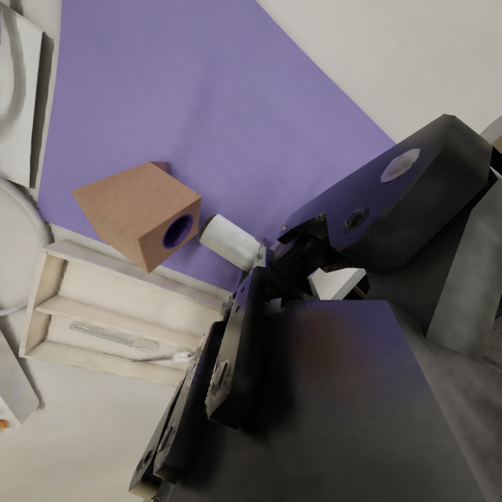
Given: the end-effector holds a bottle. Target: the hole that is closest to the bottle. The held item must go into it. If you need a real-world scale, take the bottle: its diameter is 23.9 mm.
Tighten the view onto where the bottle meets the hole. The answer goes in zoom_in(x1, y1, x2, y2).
zoom_in(150, 160, 290, 300)
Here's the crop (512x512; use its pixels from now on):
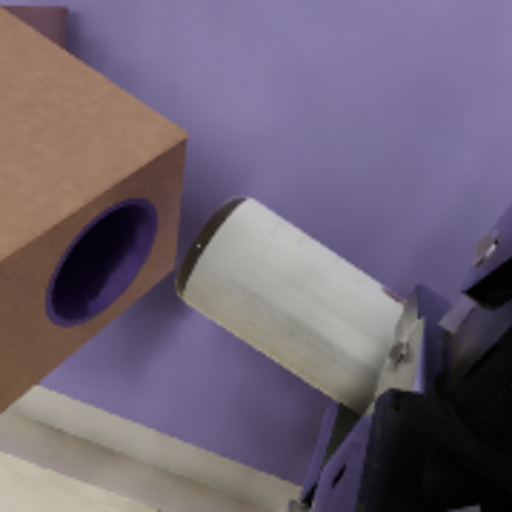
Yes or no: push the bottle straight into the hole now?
No. Swing the bottle's back end 8° nearer to the camera, pivoting on its leading end. Move the bottle 15 mm toward the bottom of the picture and 4 mm further from the camera. Then guide it straight in.
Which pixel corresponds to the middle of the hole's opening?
(105, 263)
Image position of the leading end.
(207, 242)
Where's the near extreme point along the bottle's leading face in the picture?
(197, 230)
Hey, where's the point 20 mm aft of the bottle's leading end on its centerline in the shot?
(293, 299)
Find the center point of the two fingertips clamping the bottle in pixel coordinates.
(415, 372)
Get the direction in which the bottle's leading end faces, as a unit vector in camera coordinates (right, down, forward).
[-0.83, -0.55, -0.06]
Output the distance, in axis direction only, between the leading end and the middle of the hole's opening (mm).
16
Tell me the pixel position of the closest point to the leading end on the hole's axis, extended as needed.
(168, 307)
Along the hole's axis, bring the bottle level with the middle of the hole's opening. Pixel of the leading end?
(143, 198)
